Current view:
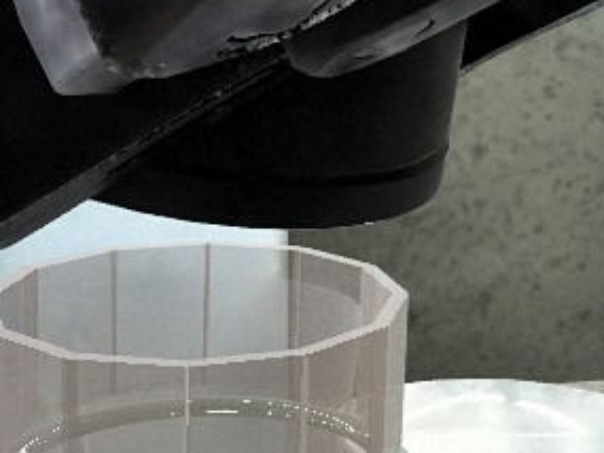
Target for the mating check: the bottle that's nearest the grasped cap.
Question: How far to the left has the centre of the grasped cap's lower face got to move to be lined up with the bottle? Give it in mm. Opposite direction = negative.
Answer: 0.2
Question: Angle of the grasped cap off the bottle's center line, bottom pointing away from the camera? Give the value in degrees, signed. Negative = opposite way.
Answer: 8
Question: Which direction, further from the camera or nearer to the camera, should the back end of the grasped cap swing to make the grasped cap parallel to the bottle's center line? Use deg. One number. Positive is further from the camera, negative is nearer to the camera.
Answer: 8
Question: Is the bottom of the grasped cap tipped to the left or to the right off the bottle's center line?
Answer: Left
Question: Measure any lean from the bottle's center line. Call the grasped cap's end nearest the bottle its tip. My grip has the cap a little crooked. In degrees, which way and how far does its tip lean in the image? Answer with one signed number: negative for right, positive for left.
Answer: 9°
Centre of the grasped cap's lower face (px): (204, 134)
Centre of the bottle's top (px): (199, 295)
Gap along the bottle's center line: 14.1 mm
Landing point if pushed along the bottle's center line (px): (201, 293)
